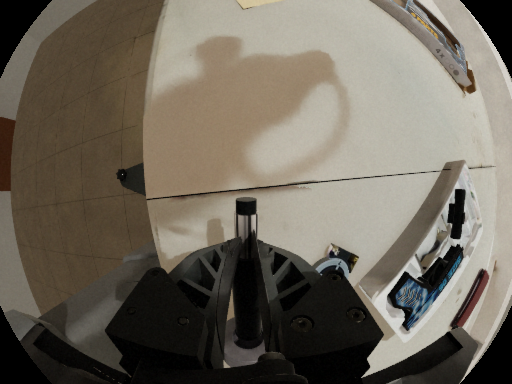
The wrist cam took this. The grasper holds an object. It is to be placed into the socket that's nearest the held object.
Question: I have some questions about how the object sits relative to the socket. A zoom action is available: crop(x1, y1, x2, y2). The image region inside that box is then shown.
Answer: crop(190, 250, 320, 380)
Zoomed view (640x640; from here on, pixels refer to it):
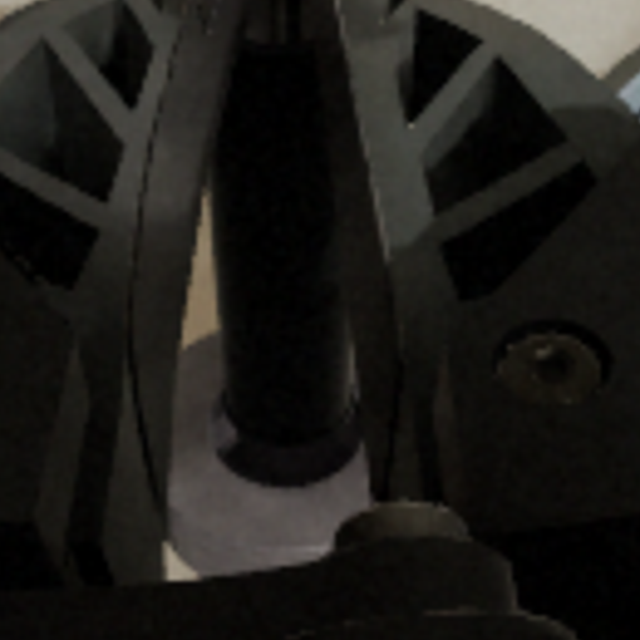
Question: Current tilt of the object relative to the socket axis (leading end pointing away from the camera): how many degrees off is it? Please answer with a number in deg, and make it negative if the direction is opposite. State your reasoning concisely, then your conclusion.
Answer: If it were straight, the object would be seen about 33° from end-on
It's seen about 38° from end-on
Its rear end leans 38 - 33 = 5° away from the camera, so its leading end points toward the camera
Final answer: -5
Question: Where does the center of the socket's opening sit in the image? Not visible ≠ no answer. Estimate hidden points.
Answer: [285, 424]
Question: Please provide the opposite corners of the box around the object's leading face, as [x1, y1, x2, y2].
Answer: [221, 353, 354, 449]
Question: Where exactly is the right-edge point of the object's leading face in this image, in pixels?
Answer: [354, 396]
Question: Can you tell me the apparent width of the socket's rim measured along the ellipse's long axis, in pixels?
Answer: 156
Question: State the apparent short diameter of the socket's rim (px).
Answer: 121
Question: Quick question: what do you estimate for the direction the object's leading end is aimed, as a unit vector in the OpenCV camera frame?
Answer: [0.00, 0.98, 0.18]
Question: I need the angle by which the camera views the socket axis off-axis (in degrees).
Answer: 31
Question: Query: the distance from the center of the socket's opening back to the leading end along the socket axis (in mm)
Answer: 8.0
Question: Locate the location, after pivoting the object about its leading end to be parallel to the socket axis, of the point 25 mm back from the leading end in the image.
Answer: [284, 319]
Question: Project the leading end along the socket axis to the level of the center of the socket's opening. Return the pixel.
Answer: [289, 421]
